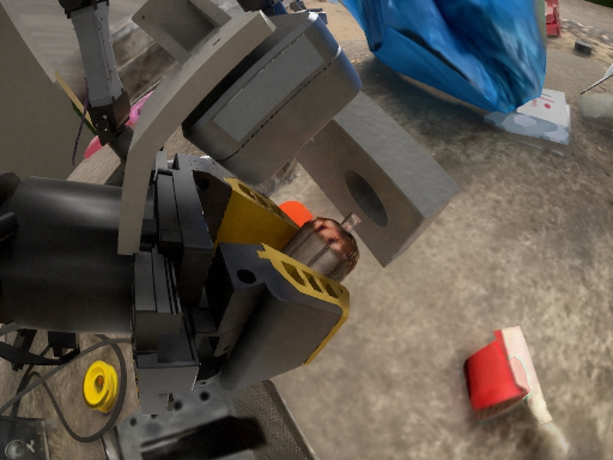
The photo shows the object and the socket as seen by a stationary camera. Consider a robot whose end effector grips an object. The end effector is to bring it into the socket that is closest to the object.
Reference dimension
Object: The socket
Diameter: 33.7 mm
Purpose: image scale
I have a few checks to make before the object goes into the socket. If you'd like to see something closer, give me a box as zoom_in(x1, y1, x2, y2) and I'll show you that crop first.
zoom_in(290, 120, 460, 290)
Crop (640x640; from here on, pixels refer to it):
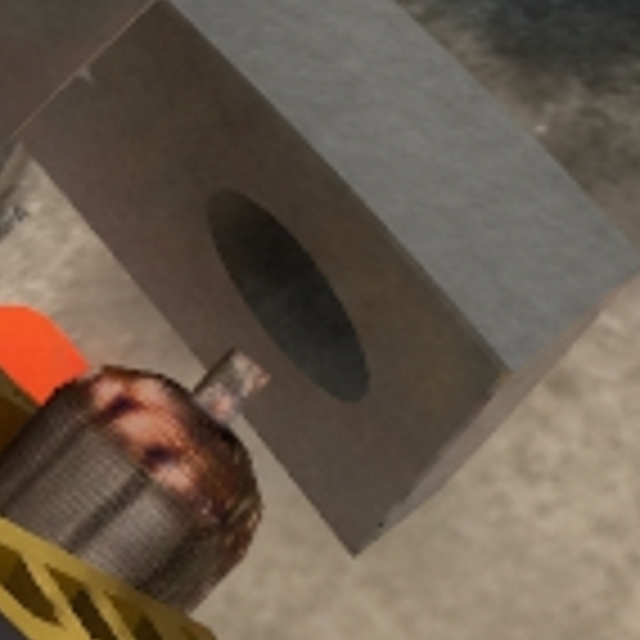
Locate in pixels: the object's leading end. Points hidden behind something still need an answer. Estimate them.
[252, 360]
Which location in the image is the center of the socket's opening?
[284, 297]
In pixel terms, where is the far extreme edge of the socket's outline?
[256, 319]
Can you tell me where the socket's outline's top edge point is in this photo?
[208, 192]
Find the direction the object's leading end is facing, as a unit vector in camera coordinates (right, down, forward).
[0.66, -0.73, -0.19]
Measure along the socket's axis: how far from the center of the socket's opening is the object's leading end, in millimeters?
7.2 mm
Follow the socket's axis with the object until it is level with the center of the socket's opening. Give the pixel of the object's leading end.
[294, 330]
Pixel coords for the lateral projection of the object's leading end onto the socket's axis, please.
[241, 327]
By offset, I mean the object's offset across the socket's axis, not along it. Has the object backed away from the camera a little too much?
Yes
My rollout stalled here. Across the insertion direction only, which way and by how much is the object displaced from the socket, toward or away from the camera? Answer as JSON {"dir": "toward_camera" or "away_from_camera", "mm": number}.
{"dir": "away_from_camera", "mm": 5.1}
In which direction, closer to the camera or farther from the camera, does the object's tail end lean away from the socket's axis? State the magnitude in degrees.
16° farther
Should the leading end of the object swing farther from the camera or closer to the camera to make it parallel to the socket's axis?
farther
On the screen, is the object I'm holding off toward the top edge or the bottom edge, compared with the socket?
bottom
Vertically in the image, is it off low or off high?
Low
